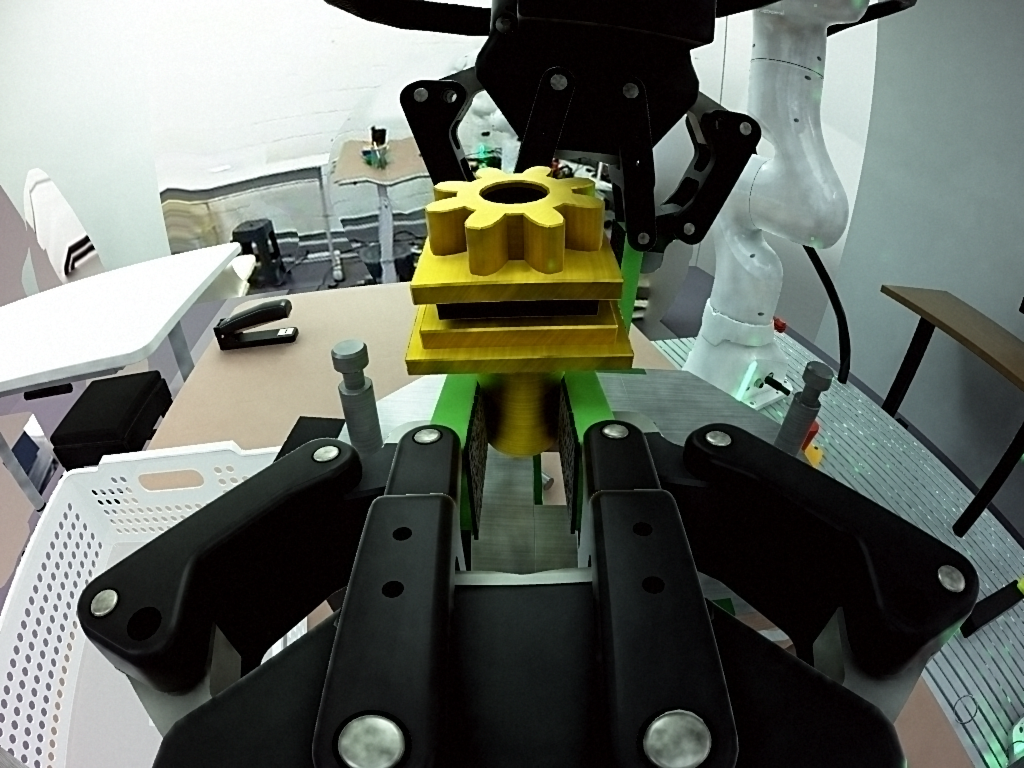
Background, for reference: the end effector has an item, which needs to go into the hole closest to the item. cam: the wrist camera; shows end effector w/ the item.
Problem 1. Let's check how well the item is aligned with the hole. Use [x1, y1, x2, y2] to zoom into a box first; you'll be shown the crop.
[340, 130, 790, 580]
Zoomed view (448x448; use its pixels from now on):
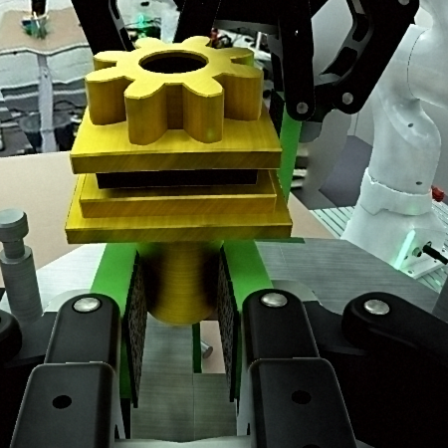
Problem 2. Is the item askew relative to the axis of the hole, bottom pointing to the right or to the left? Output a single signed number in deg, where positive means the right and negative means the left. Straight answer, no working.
+2
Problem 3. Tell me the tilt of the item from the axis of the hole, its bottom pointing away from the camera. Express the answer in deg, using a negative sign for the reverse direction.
+12
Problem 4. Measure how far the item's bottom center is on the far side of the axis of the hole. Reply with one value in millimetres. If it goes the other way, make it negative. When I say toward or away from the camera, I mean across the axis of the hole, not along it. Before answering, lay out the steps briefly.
Bottom at (181, 294), hole at (250, 328)
Gap along the axis ≈ 13.3 mm
Pushed straight in, it lands at (179, 328)
Its miss has a component of 9.3 px nearer to the camera
Scale that way ≈ 2.22 px/mm
Offset = 9.3 / 2.22 = 4.2 mm
=> -4.2
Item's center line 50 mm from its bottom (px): (176, 141)
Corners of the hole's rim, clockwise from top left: (190, 290), (295, 292), (319, 372), (193, 372)
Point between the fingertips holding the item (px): (180, 263)
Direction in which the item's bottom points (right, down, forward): [0.04, 0.70, 0.71]
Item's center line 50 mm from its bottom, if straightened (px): (191, 122)
